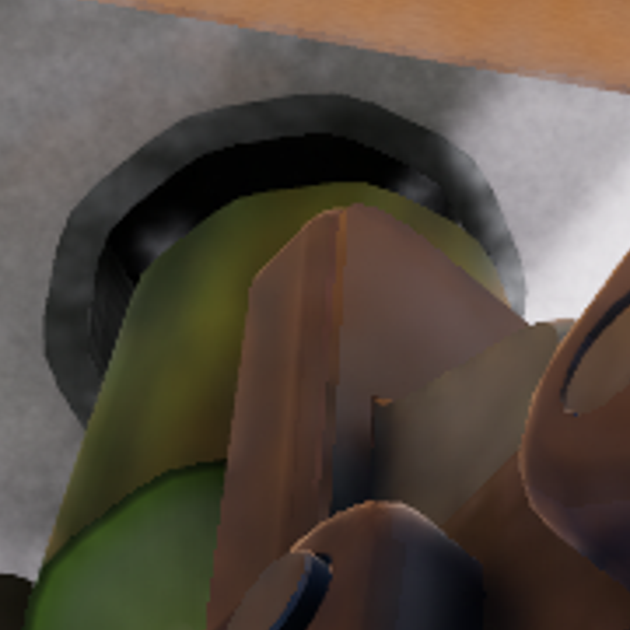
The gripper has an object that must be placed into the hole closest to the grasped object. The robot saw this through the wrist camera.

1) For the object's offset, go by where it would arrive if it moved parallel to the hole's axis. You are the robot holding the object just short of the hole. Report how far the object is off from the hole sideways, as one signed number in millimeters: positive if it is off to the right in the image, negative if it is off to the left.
+1.9 mm

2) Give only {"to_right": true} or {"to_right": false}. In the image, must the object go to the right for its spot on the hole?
{"to_right": false}

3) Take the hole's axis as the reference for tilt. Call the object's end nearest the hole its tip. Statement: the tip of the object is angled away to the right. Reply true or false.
true

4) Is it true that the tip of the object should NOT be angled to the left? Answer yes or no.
no
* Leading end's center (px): (324, 373)
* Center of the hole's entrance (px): (290, 321)
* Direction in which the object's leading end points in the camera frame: [0.03, -0.22, 0.98]
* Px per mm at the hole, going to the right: 14.3
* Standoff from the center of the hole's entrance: 0.0088 m
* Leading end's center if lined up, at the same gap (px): (295, 374)
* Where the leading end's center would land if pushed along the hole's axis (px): (318, 320)
